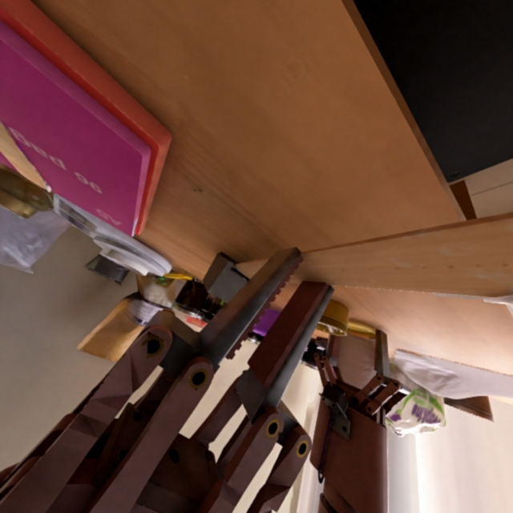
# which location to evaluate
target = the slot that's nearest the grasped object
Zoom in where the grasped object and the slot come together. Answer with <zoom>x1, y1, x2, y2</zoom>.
<zoom>180, 220, 280, 320</zoom>
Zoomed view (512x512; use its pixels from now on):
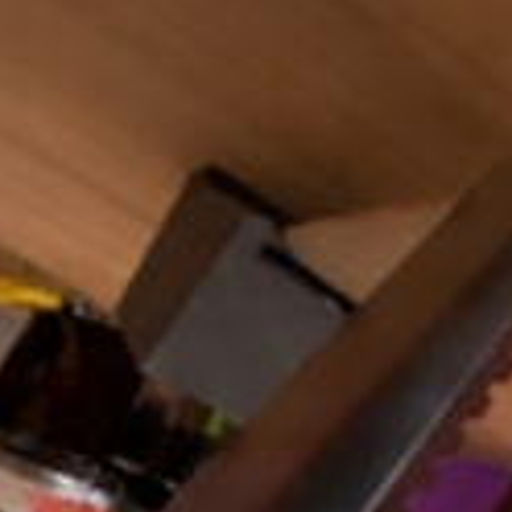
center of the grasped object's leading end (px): [314, 268]
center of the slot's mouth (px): [308, 280]
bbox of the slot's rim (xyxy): [254, 241, 358, 316]
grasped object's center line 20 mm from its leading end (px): [346, 267]
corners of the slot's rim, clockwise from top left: [265, 241], [358, 301], [349, 316], [254, 257]
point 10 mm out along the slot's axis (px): [323, 292]
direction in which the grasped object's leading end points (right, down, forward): [-0.42, 0.09, 0.90]
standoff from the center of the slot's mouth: 3.0 mm
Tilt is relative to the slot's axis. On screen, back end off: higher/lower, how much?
Higher, 14.7°
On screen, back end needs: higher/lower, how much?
Lower, 14.7°
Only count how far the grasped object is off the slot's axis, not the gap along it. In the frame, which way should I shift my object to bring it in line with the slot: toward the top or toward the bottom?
bottom
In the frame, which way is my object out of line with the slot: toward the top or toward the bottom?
top
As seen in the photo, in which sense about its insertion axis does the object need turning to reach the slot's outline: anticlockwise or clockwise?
anticlockwise
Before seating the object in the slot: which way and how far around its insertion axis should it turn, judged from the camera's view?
counterclockwise 8.7°
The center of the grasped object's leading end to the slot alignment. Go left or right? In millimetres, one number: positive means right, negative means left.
-0.5
